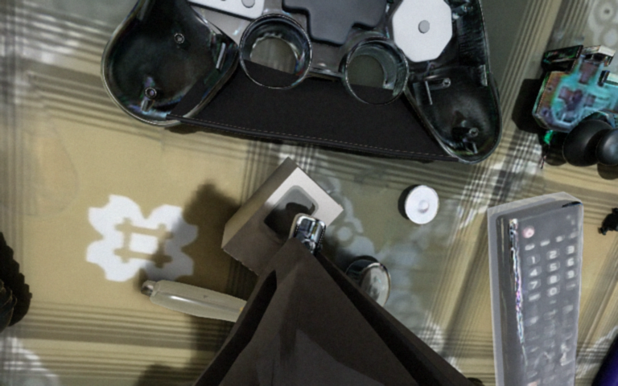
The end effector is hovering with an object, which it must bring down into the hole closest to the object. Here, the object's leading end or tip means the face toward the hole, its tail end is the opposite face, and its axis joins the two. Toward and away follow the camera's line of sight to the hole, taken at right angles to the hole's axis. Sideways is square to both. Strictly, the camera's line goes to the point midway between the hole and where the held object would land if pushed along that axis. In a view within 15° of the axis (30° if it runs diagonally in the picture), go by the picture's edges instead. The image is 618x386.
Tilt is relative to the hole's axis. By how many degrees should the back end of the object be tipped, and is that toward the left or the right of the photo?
8.4°, toward the left.
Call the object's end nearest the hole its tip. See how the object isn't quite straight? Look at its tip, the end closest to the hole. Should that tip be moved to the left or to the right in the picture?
Right
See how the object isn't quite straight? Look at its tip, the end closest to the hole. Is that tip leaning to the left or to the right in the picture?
Left
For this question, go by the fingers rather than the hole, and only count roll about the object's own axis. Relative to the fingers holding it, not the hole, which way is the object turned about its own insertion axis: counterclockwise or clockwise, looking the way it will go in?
Counterclockwise
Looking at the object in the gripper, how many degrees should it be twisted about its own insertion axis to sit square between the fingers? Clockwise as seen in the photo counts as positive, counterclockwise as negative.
16.2°
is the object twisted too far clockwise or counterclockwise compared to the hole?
counterclockwise
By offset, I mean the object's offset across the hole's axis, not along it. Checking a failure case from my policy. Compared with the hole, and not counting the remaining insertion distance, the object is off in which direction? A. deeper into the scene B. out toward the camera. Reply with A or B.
A
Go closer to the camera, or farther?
Closer.
